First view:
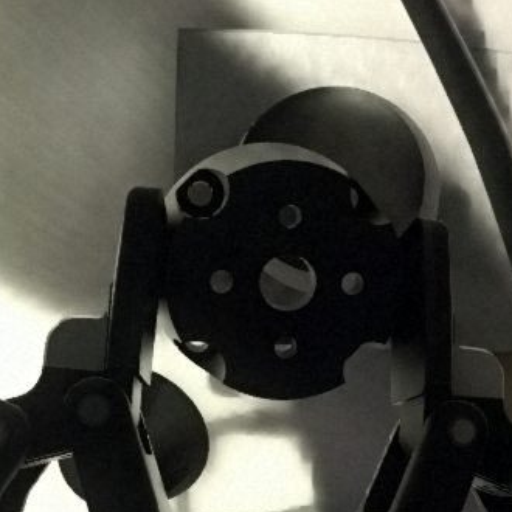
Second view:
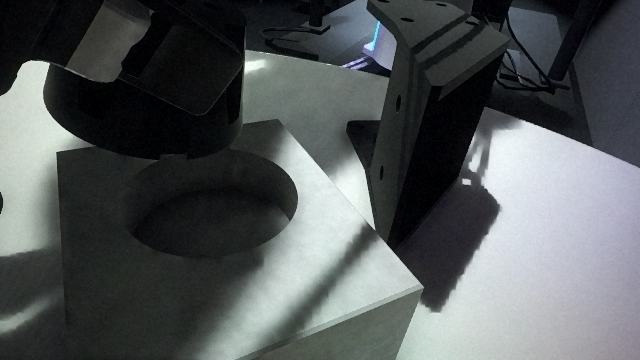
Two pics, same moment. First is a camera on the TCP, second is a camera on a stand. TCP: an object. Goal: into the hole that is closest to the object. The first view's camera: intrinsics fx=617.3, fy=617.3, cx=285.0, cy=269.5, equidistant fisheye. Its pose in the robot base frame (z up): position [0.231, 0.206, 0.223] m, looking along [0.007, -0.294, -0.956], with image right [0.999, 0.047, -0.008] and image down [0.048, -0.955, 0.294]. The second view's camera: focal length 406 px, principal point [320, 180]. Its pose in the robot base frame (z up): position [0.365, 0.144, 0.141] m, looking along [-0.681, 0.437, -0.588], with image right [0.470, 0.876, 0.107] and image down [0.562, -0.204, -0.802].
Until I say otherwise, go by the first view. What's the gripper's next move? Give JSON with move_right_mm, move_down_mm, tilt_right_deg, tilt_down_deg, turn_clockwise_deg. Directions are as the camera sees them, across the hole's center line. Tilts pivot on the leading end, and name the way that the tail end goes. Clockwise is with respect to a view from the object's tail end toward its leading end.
{"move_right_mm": 18.8, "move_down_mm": -13.2, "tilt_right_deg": -8, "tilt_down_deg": 12, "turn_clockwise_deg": 0}
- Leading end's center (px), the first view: [268, 266]
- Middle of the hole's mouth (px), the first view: [335, 194]
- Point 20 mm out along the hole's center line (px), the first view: [340, 207]
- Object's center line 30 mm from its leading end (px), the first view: [283, 279]
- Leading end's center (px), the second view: [152, 103]
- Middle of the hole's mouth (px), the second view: [212, 194]
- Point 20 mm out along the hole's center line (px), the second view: [210, 148]
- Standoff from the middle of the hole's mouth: 0.0305 m
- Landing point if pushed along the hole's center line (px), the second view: [163, 174]
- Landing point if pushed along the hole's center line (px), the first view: [272, 237]

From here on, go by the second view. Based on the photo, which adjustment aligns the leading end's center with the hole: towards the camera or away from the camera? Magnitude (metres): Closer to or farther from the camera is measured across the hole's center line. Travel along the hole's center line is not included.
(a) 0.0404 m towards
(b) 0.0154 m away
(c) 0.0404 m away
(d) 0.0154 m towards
d

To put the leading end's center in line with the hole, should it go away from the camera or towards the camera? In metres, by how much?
Towards, 0.0154 m
